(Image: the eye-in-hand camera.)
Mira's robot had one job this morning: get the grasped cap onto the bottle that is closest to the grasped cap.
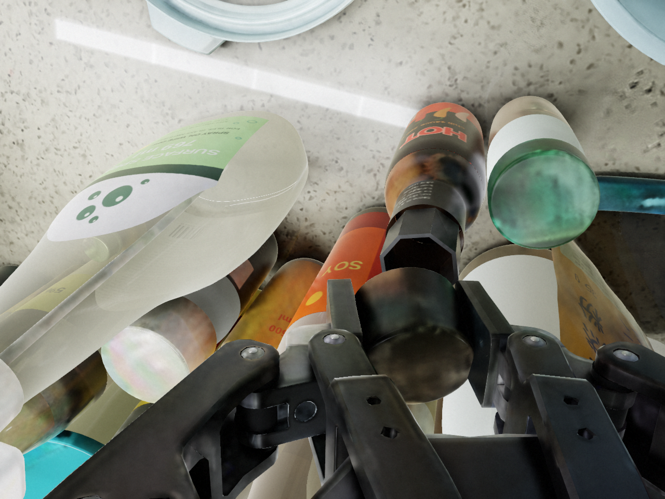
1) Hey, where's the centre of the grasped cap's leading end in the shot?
(403, 307)
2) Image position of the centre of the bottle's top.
(418, 267)
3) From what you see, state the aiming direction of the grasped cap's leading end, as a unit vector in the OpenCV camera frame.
[-0.03, -0.62, 0.78]
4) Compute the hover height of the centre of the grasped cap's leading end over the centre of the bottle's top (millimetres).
24
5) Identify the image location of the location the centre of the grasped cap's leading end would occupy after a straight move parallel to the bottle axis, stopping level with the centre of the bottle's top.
(412, 270)
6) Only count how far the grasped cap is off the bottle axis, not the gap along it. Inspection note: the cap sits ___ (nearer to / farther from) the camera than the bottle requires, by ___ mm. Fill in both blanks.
Farther from, 2 mm
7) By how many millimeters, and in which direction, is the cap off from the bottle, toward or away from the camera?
2 mm away from the camera
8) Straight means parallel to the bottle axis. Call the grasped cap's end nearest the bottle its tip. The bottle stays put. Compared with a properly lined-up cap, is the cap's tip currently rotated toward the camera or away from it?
The tip is rotated 9° toward the camera.
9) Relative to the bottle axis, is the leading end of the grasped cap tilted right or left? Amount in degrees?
16° left
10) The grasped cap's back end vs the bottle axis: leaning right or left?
right
